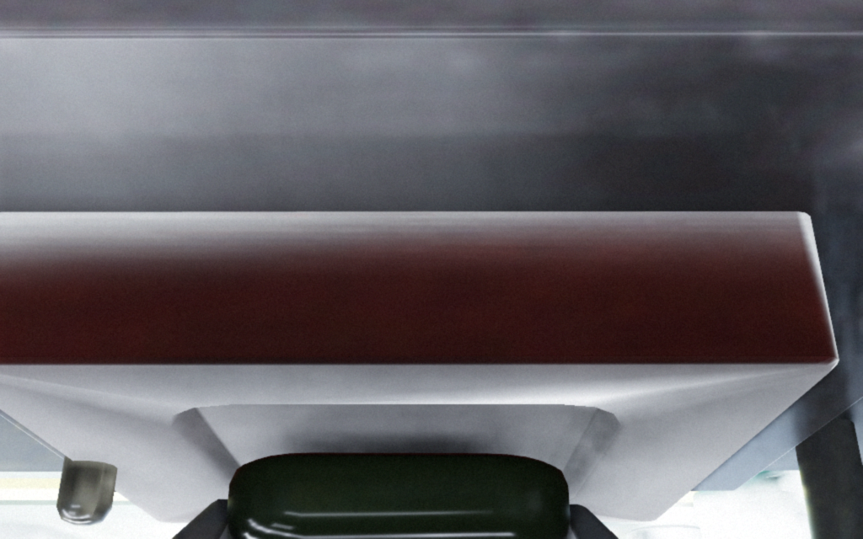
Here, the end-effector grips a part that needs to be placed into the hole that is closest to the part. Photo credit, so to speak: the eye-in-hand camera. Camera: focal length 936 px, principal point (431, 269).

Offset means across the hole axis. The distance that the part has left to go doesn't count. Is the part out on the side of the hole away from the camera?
Yes

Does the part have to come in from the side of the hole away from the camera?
Yes
